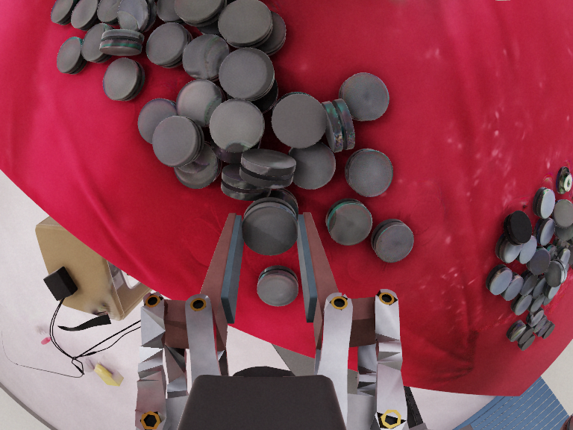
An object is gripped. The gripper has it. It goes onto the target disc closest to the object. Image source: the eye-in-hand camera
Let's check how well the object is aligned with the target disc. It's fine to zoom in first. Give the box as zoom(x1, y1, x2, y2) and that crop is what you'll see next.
zoom(220, 160, 320, 260)
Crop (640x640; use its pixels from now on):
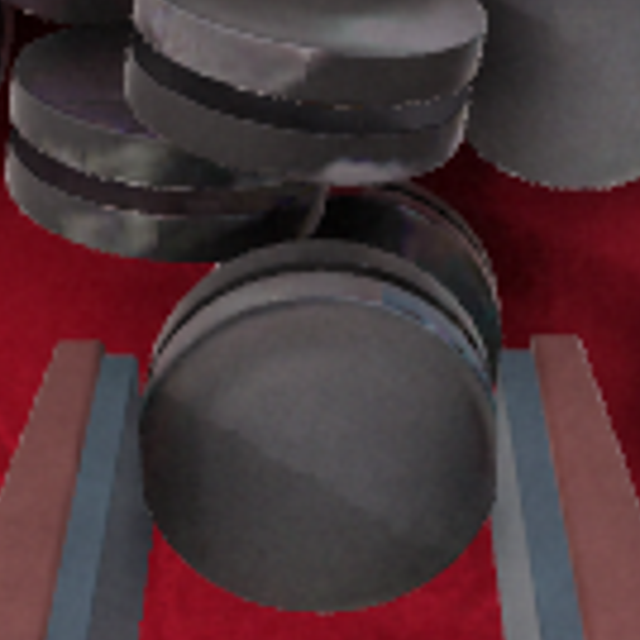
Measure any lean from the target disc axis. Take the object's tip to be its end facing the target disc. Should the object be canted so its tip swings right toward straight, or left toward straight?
Right
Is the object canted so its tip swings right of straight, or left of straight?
Left
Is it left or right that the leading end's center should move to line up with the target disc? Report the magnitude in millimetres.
Right, 2 mm
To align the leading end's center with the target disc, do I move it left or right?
Right
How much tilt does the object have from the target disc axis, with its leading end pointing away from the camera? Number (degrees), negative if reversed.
-6
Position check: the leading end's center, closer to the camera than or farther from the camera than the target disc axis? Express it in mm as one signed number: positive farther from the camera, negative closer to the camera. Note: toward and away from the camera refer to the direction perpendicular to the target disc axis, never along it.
-1
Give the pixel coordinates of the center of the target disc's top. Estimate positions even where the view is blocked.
(348, 345)
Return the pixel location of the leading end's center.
(319, 397)
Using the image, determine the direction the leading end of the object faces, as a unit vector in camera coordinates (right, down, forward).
[-0.06, -0.44, 0.90]
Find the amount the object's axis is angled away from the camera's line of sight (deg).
28°
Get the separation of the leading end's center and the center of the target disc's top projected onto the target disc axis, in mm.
20 mm
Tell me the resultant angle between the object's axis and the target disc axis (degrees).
8°
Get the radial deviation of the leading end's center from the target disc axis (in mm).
3 mm
